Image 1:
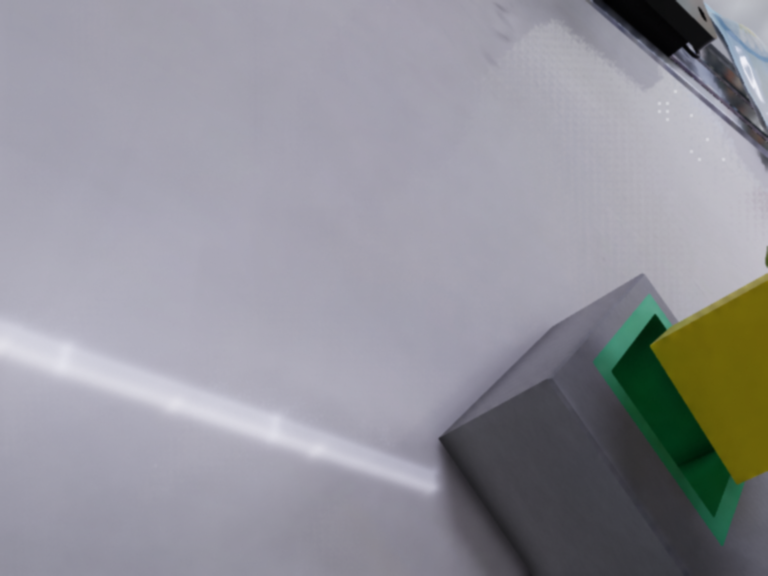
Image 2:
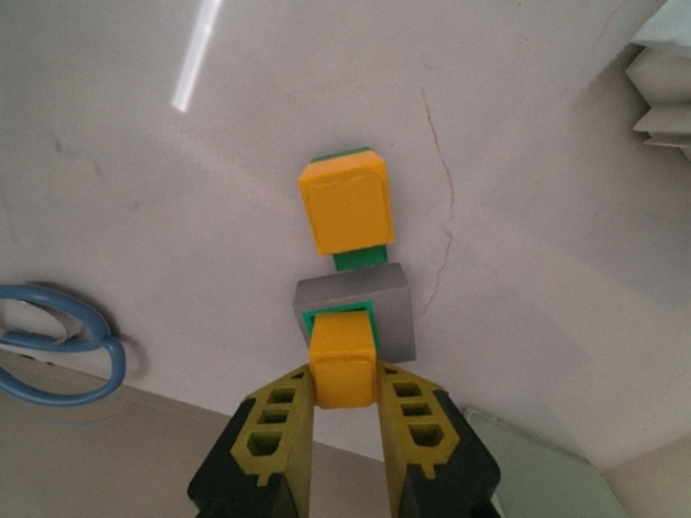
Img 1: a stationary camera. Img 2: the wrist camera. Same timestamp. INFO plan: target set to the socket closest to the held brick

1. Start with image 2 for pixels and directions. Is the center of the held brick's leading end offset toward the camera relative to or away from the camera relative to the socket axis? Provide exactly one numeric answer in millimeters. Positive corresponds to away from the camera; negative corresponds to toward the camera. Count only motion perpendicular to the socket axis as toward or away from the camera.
-1.9
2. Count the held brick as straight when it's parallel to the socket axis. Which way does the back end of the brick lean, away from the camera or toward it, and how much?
Toward the camera, 12 degrees.
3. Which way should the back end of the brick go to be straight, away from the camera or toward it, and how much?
Away from the camera, 12 degrees.
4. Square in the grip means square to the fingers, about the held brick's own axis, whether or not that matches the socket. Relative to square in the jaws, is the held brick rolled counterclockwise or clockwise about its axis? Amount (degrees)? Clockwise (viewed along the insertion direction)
counterclockwise, 1°
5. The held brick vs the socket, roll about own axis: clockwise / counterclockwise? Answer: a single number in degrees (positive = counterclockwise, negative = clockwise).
-8
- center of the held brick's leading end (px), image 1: (700, 399)
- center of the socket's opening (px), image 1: (682, 407)
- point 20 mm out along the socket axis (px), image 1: (765, 368)
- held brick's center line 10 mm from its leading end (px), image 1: (742, 377)
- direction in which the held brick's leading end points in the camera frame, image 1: [-0.75, 0.51, 0.41]
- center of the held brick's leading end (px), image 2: (343, 334)
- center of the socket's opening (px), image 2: (343, 332)
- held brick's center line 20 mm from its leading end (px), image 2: (343, 354)
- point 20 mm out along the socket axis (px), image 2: (343, 357)
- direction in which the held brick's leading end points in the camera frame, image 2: [-0.01, -0.28, 0.96]
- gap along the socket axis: 3.7 mm
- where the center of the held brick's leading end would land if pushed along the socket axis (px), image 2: (343, 330)
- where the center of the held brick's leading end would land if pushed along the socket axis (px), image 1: (685, 405)
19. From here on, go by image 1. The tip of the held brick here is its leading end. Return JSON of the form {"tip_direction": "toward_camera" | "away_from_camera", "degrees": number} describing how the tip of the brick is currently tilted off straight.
{"tip_direction": "toward_camera", "degrees": 12}
